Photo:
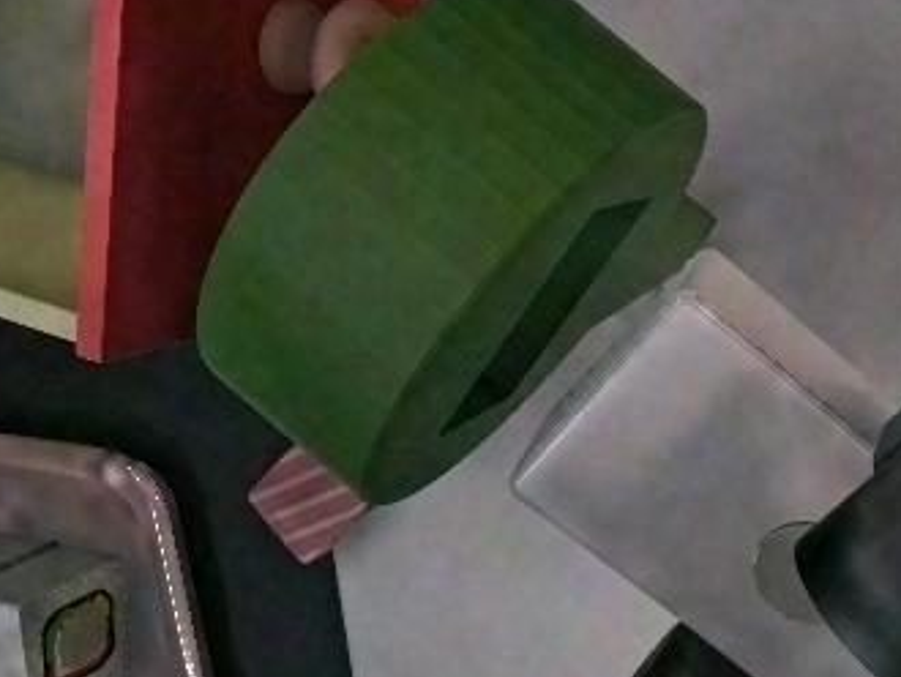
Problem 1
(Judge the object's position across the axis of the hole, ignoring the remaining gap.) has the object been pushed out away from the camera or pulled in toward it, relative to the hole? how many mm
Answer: pulled in toward the camera, 16.3 mm
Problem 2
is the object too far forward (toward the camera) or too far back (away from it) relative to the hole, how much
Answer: too far forward, 16.3 mm
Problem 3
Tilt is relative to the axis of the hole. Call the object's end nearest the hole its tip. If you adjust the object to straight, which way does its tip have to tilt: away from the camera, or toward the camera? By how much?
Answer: Away from the camera, 13 degrees
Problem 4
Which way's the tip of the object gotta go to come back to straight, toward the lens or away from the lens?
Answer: Away
